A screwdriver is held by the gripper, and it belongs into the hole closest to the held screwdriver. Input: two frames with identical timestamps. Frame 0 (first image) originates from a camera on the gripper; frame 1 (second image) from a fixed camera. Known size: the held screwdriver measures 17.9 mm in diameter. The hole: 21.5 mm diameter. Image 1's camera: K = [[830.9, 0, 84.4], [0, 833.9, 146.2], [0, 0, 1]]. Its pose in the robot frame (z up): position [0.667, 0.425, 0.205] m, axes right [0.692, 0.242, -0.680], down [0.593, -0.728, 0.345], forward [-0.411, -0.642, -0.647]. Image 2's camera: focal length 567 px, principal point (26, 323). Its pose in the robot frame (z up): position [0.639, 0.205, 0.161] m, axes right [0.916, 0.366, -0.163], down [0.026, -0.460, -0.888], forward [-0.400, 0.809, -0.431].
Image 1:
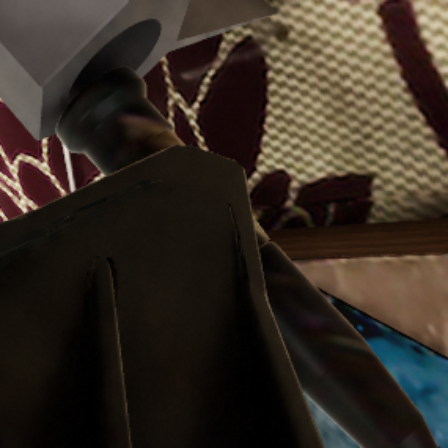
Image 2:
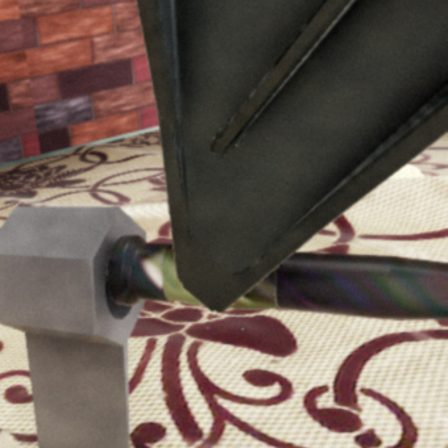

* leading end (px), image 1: (93, 100)
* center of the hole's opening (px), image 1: (115, 64)
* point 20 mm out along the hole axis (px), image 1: (191, 146)
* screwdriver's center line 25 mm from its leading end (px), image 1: (188, 206)
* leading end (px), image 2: (121, 269)
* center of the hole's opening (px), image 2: (123, 280)
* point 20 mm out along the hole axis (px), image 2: (197, 285)
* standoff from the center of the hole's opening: 2.2 mm
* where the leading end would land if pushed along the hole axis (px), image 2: (113, 269)
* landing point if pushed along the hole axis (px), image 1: (85, 92)

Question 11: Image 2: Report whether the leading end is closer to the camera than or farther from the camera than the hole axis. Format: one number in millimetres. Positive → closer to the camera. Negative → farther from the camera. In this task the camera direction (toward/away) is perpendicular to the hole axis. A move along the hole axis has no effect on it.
6.7

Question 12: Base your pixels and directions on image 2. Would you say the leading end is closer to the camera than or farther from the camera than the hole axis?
closer

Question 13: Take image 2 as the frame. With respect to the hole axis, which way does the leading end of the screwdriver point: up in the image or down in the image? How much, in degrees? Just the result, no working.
0°

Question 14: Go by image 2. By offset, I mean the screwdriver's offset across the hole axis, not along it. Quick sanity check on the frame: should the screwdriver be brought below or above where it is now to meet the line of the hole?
Below

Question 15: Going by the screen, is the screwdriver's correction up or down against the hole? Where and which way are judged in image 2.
The correction is down on the screen.

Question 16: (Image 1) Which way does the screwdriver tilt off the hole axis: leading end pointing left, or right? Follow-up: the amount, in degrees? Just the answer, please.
0°

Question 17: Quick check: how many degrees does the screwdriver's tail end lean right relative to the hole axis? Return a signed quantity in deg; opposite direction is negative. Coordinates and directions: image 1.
0
